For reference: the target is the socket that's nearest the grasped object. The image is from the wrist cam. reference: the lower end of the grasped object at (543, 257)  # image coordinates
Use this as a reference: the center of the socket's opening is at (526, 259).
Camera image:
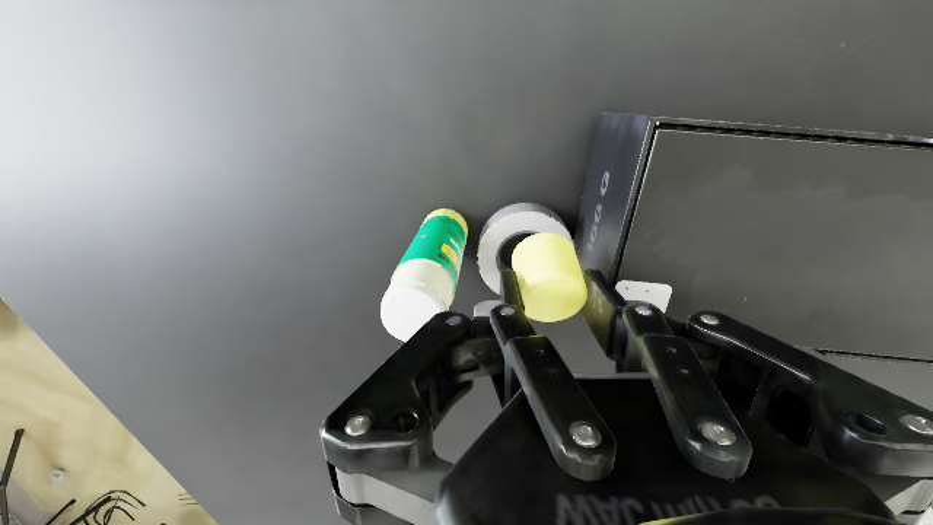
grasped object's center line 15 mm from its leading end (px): (547, 278)
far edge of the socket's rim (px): (532, 282)
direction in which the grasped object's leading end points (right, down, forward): [0.02, -0.65, 0.76]
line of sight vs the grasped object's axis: 41°
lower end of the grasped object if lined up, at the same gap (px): (532, 289)
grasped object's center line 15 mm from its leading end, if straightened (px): (547, 270)
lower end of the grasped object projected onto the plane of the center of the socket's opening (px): (535, 232)

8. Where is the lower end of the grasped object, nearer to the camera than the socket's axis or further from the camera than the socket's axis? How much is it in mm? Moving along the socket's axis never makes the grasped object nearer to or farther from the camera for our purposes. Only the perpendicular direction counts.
nearer, 15.6 mm

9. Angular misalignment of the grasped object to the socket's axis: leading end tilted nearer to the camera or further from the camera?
nearer

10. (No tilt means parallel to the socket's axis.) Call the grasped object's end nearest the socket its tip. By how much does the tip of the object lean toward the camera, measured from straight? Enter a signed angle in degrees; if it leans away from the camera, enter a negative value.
17°
